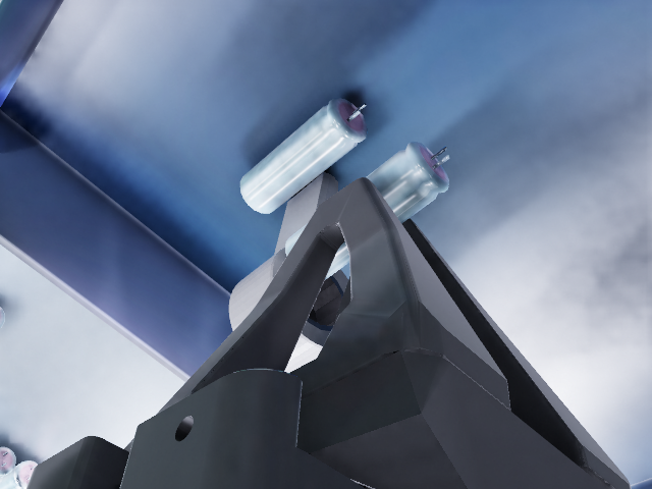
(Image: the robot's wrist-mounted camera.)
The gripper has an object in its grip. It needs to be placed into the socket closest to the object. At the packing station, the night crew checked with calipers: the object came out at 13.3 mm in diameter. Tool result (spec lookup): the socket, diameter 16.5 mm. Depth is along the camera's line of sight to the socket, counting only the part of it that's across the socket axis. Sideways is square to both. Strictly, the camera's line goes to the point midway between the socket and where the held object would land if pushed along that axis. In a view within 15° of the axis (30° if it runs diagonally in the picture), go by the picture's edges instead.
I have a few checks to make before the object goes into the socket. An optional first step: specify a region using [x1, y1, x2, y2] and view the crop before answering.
[150, 130, 430, 410]
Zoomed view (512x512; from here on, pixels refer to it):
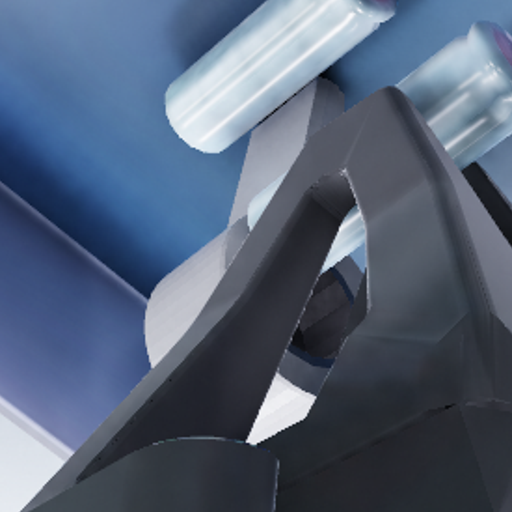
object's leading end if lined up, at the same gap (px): (316, 296)
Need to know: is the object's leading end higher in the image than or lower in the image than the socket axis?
higher
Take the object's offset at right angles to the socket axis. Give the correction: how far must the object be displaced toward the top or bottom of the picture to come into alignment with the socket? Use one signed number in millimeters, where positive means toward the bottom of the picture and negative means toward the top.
+8.9 mm
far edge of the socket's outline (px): (337, 279)
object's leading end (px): (279, 241)
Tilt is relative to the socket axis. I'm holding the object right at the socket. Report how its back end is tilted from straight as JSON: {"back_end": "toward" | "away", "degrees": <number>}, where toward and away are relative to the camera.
{"back_end": "away", "degrees": 12}
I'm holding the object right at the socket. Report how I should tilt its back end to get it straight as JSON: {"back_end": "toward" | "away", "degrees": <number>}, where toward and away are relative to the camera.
{"back_end": "toward", "degrees": 12}
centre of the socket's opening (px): (308, 302)
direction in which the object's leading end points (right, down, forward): [-0.73, 0.56, 0.39]
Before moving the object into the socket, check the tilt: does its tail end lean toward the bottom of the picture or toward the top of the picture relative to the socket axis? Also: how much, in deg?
up, 1°
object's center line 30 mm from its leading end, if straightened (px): (436, 125)
